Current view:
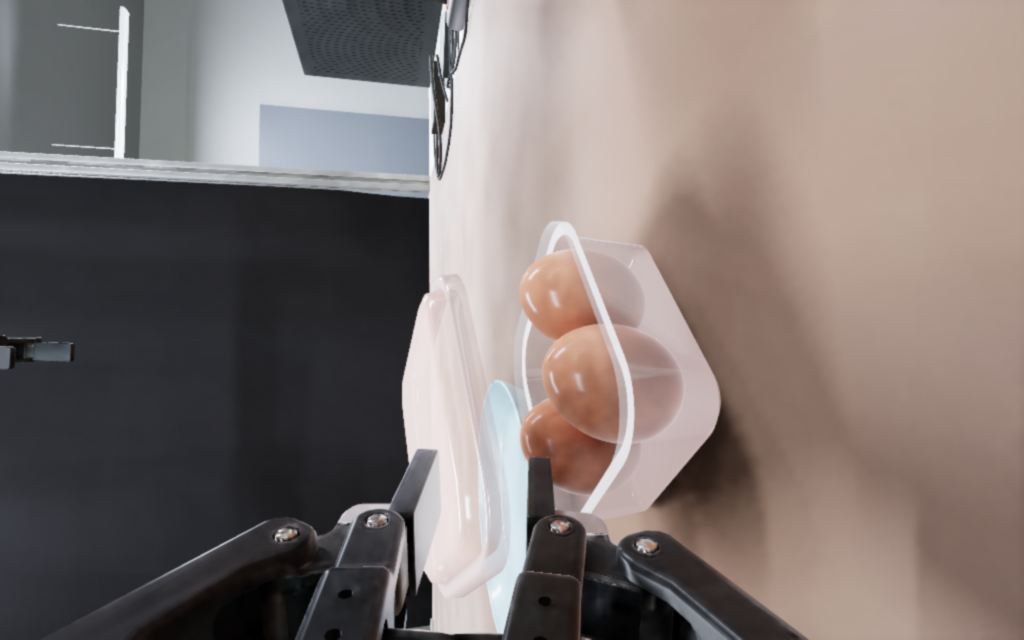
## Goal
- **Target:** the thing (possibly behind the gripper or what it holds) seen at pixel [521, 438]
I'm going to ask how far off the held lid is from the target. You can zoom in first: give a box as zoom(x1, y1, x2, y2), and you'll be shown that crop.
zoom(280, 100, 820, 640)
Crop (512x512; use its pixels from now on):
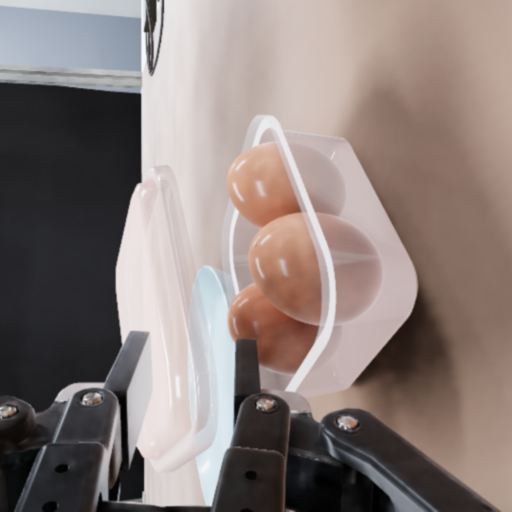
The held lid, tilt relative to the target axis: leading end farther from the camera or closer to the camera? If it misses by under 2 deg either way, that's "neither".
Farther
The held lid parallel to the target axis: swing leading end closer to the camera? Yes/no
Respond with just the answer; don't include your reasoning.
Yes
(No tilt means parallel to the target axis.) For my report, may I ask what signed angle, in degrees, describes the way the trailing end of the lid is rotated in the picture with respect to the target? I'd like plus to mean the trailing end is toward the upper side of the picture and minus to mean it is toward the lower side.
-3°
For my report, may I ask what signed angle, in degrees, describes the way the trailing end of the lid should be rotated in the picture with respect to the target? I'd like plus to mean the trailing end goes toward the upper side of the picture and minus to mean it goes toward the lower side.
+3°
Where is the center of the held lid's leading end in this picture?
(165, 320)
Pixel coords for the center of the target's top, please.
(229, 320)
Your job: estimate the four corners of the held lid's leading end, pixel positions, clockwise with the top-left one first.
(168, 140), (230, 433), (163, 478), (133, 264)
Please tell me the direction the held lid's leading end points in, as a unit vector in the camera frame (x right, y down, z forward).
[0.94, -0.03, 0.34]
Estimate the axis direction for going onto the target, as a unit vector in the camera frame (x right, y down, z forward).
[0.97, 0.00, 0.23]
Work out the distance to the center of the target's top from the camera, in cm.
20.7 cm
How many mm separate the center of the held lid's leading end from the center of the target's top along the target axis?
26.4 mm
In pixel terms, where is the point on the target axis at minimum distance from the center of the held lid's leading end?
(165, 324)
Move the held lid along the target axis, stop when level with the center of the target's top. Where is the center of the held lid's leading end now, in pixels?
(229, 316)
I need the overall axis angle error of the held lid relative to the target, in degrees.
7 deg
